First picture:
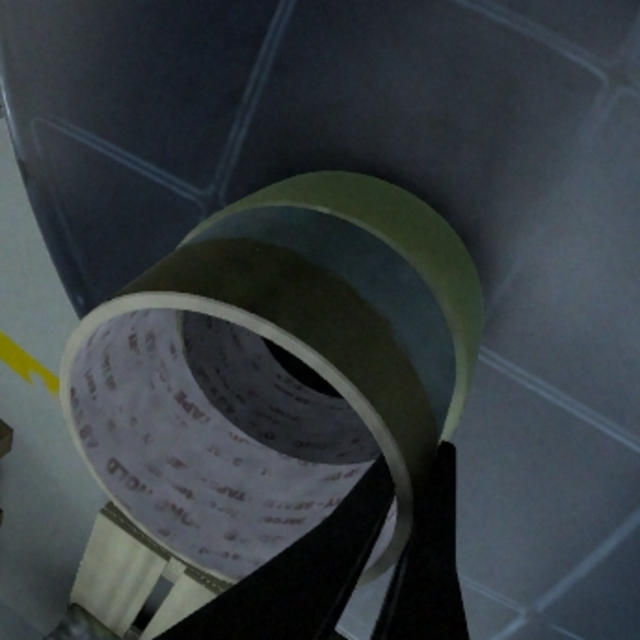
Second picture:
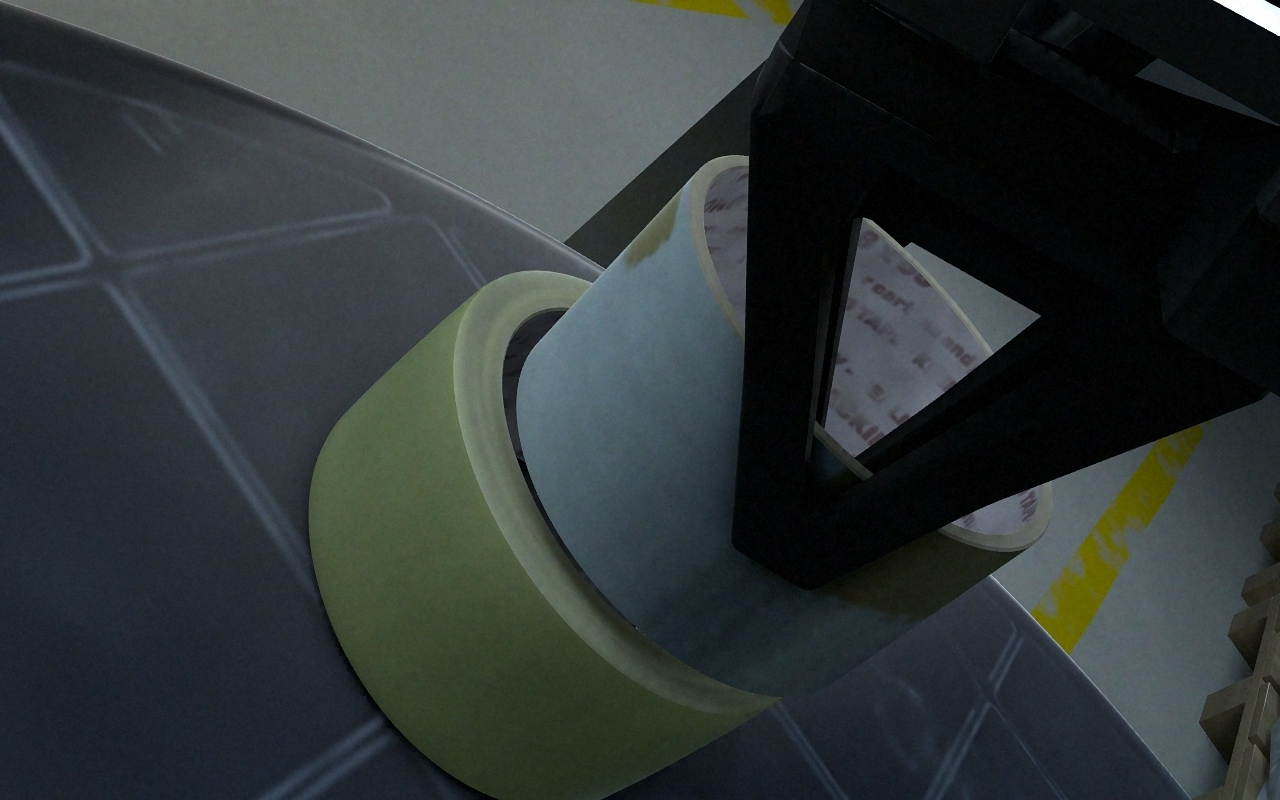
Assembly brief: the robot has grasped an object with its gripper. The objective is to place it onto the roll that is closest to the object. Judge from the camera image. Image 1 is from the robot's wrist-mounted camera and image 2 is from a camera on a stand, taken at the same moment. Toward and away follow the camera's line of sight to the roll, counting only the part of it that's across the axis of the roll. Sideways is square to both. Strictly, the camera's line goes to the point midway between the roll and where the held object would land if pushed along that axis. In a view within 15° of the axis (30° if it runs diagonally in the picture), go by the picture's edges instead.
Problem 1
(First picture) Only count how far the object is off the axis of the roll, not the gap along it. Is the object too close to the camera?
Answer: Yes.
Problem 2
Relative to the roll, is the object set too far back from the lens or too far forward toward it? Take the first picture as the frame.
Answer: Too far forward toward the lens, 8.0 mm.
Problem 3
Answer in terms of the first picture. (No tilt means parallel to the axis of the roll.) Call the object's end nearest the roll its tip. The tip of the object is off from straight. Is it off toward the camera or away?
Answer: toward
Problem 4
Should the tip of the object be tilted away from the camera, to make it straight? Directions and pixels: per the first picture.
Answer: Yes
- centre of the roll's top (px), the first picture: [295, 367]
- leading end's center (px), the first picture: [300, 354]
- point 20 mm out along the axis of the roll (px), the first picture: [267, 402]
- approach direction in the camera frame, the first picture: [0.37, -0.37, 0.85]
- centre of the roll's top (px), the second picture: [656, 474]
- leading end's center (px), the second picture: [699, 495]
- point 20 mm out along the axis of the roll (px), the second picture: [730, 421]
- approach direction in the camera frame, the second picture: [-0.68, 0.52, 0.51]
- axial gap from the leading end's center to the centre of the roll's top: 5.3 mm
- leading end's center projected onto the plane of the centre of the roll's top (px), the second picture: [680, 509]
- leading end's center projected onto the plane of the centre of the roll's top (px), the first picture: [306, 346]
